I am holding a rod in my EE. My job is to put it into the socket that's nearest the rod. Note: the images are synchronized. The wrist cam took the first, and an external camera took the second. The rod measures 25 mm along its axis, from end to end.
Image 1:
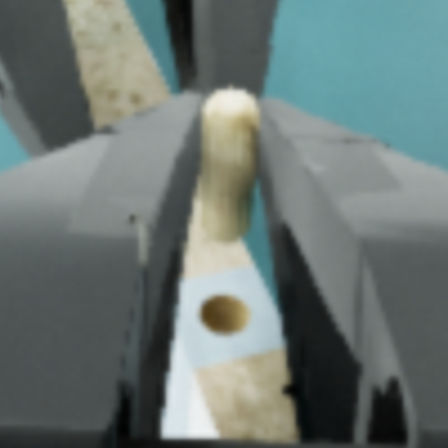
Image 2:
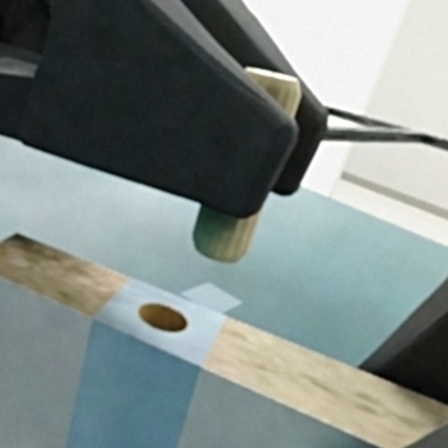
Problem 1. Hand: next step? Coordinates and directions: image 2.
Move the rod 4.5 mm left and 1.9 mm away from the camera. Then slide it straight in.
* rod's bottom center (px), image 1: [225, 228]
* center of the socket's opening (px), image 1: [224, 314]
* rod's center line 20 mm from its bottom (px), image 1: [230, 129]
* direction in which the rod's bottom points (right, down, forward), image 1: [-0.01, 0.81, 0.59]
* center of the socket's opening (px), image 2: [163, 317]
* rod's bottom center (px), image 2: [216, 252]
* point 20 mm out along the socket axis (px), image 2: [199, 197]
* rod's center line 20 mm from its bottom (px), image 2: [260, 112]
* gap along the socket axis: 13.7 mm
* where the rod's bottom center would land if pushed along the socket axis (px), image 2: [189, 333]
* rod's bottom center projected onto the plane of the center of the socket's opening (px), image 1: [222, 290]
